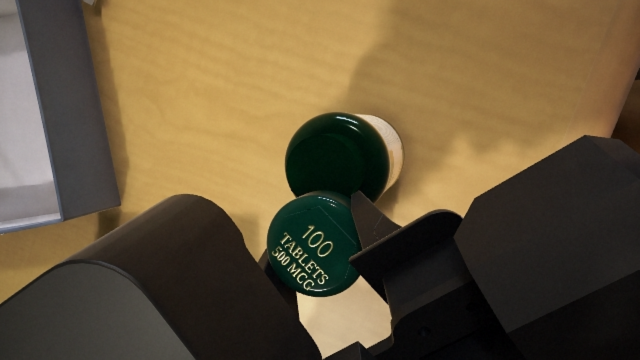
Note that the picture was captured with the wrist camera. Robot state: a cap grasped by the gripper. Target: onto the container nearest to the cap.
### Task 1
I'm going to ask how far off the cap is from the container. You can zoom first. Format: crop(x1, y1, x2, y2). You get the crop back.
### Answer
crop(210, 50, 520, 360)
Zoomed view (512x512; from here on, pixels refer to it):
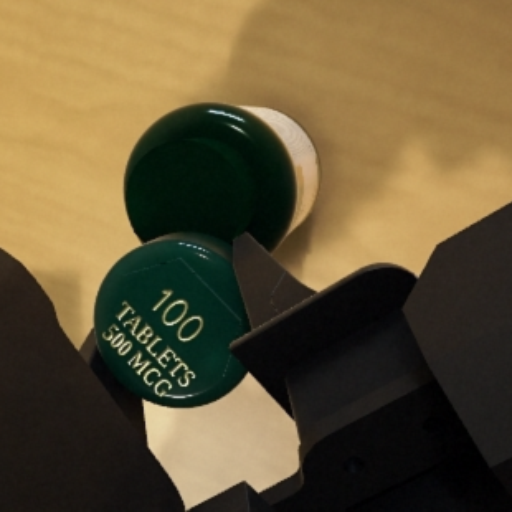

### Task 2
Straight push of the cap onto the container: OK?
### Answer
No. Move the cap 0.0031 m to the left and 0.0268 m toward the top of the picture. Then slide it straight on.
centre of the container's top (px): (183, 201)
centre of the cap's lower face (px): (190, 309)
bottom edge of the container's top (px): (183, 261)
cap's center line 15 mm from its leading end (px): (175, 324)
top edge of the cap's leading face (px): (190, 231)
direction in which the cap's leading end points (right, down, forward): [0.24, -0.11, 0.96]
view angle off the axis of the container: 16°
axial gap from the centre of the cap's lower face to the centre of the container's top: 0.0045 m
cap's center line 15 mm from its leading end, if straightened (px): (174, 324)
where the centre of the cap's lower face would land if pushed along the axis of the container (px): (195, 305)
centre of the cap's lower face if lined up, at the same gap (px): (178, 202)
